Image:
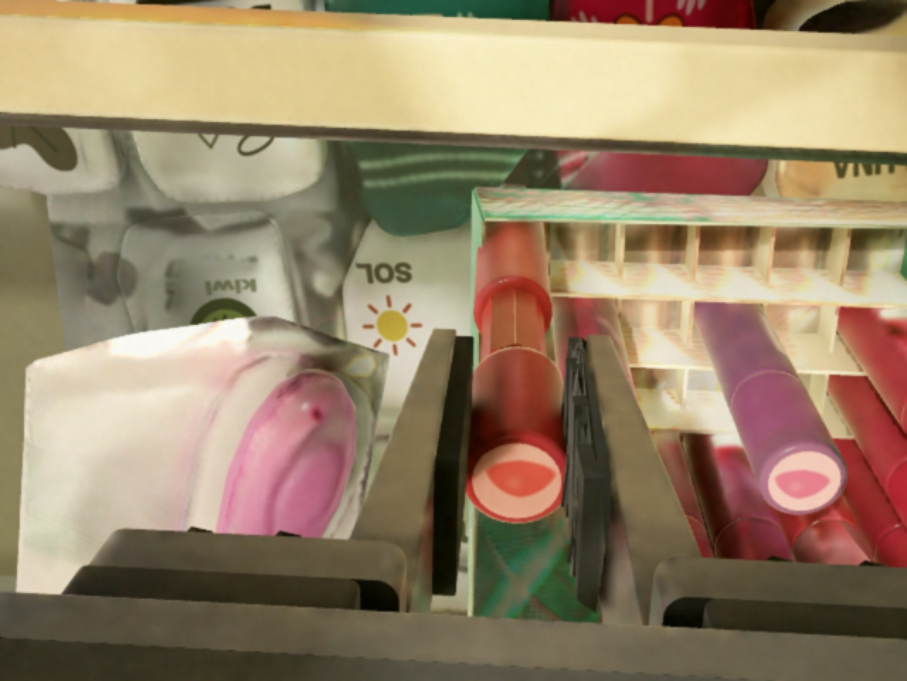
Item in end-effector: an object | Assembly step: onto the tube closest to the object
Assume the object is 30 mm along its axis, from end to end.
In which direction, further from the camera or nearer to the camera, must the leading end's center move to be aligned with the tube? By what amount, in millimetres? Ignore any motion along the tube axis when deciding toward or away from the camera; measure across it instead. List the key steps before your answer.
Leading end at (517, 387), tube at (514, 373)
Gap along the axis ≈ 9.5 mm
Pushed straight on, it lands at (516, 363)
Its miss has a component of 10.3 px nearer to the camera
Scale that way ≈ 4.64 px/mm
Offset = 10.3 / 4.64 = 2.2 mm
=> Further, 2.2 mm
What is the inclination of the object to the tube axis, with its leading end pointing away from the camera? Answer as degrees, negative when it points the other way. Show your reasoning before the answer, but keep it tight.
Leading end at (517, 387)
30 mm back along its center line: (516, 480)
If it were straight, that would be at (519, 482)
The difference has a component of 1.7 px nearer to the camera
At about 5.37 px/mm, that's 1.7 / 5.37 = 0.3 mm
Its back end leans asin(0.3 / 30) = 1° that way, so its leading end points further from the camera
=> +1
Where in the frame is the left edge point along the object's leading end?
(470, 388)
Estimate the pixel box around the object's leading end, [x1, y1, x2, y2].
[470, 345, 564, 428]
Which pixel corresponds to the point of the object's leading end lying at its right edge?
(564, 387)
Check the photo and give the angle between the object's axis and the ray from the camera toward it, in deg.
29°
